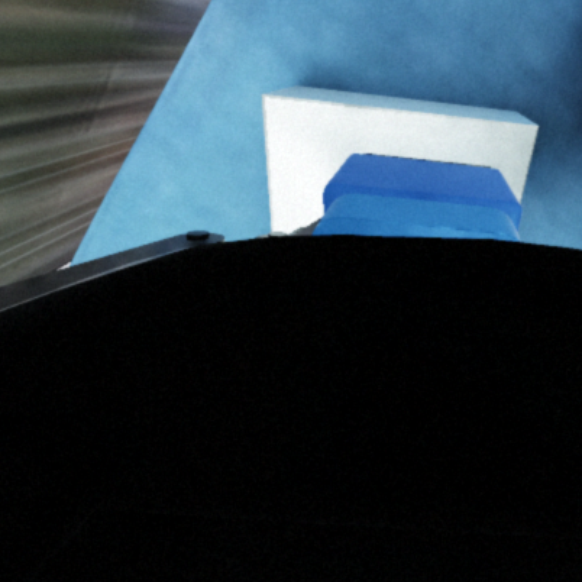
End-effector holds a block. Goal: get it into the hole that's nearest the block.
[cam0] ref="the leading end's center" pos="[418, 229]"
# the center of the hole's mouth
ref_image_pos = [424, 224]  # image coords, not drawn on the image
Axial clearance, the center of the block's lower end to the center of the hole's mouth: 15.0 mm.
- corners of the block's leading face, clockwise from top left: [347, 152], [503, 169], [477, 293], [345, 281]
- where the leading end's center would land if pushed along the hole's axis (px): [419, 215]

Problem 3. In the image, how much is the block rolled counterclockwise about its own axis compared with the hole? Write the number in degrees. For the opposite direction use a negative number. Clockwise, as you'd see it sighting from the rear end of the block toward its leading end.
0

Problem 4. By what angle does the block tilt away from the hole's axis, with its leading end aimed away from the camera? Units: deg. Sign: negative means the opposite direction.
0

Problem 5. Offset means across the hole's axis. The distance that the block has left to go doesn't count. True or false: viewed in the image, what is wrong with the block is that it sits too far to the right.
False

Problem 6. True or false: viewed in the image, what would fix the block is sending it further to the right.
True

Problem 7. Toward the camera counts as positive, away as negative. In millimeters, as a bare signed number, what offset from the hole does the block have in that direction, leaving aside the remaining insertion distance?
5.1

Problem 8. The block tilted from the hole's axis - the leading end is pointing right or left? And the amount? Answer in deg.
right, 1 deg

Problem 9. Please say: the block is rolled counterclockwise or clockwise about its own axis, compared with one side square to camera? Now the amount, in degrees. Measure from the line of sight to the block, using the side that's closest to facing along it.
clockwise, 2 deg
